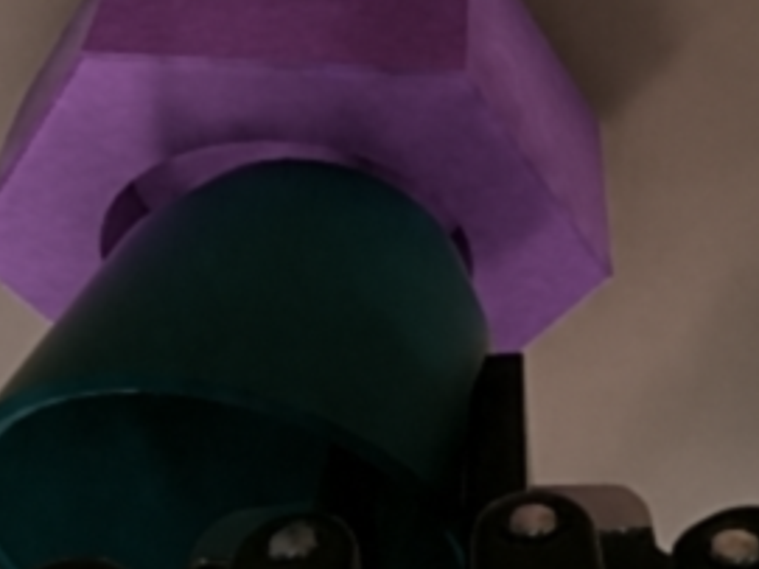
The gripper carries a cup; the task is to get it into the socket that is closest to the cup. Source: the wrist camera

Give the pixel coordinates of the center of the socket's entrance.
(288, 265)
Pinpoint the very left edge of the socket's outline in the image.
(99, 243)
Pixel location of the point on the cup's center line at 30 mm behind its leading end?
(257, 448)
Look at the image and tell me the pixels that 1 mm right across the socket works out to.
6.4
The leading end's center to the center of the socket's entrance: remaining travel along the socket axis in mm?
6 mm
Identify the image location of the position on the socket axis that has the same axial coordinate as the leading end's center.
(282, 297)
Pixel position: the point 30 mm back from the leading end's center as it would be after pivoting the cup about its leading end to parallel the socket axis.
(293, 465)
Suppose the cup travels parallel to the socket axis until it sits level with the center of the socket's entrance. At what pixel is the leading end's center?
(326, 236)
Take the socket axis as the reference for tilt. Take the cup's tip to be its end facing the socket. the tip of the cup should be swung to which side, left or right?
left
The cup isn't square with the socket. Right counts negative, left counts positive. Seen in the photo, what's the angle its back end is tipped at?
9°
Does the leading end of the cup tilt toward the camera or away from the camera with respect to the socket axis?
away
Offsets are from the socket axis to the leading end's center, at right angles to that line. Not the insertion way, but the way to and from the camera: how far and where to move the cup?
8 mm farther from the camera
